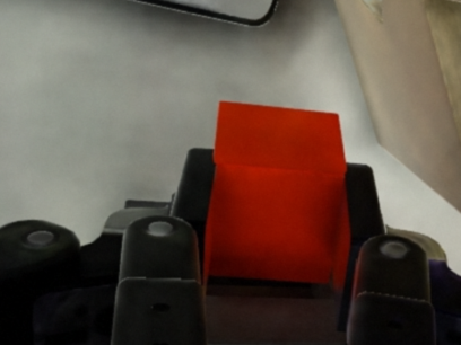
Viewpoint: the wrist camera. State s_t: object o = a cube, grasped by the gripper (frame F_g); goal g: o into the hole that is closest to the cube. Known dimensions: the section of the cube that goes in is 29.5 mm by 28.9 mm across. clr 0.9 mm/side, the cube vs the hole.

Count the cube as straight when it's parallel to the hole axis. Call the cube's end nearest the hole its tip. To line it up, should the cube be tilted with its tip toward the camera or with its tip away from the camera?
Tilt it 17° with its tip toward the camera.
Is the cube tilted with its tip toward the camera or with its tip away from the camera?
It's tilted 17° with its tip away from the camera.
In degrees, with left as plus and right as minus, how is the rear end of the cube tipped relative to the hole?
-2°
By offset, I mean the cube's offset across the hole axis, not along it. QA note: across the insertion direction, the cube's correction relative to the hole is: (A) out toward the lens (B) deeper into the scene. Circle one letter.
B
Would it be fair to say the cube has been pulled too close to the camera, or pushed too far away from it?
pulled
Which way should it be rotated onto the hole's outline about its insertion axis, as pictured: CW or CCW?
CCW
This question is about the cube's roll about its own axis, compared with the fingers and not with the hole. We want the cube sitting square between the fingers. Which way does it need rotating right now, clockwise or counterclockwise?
It needs rotating clockwise, by 2°.
